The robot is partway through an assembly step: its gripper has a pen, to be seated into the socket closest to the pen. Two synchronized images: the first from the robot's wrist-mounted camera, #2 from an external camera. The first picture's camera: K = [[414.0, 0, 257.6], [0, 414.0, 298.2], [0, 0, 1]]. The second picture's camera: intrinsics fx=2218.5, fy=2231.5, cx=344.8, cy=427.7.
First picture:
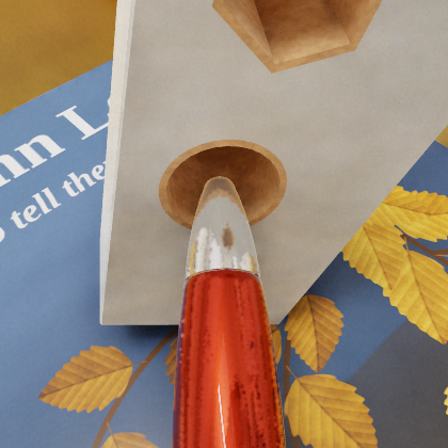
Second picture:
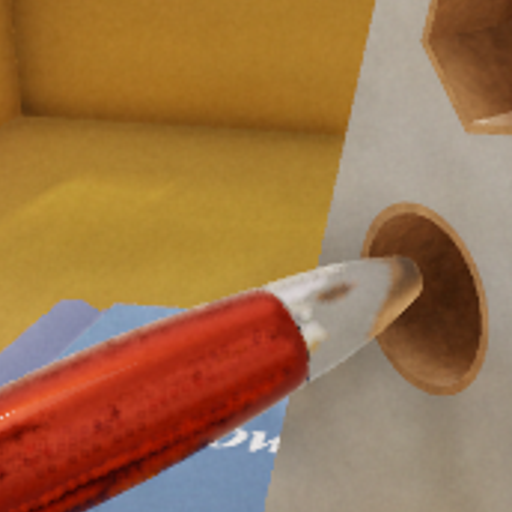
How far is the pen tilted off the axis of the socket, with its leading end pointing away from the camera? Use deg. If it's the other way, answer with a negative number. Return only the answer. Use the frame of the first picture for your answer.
-10.9
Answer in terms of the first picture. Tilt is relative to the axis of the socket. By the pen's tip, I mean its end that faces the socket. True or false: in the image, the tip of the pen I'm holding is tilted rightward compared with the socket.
True
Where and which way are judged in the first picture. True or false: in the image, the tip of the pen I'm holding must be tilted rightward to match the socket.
False
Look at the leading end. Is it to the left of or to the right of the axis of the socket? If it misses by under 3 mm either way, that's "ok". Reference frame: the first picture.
ok
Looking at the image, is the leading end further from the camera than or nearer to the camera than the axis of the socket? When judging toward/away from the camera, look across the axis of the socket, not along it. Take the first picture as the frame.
Nearer
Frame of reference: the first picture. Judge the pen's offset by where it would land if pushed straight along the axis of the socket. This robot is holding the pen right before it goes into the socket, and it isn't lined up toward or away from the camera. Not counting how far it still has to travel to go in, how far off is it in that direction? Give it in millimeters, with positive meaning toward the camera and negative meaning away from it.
+2.7 mm
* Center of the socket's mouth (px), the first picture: (224, 192)
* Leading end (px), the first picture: (219, 183)
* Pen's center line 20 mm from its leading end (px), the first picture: (224, 319)
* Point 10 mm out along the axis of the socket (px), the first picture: (234, 246)
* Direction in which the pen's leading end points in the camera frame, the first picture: [-0.06, -0.95, 0.30]
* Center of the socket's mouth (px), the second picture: (422, 299)
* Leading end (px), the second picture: (413, 273)
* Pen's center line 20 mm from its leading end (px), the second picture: (235, 358)
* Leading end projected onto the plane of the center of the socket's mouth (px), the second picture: (417, 272)
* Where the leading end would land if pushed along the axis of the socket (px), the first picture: (218, 180)
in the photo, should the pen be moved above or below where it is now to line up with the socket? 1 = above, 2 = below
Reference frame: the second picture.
2
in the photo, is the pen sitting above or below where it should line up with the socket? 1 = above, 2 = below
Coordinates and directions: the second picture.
1
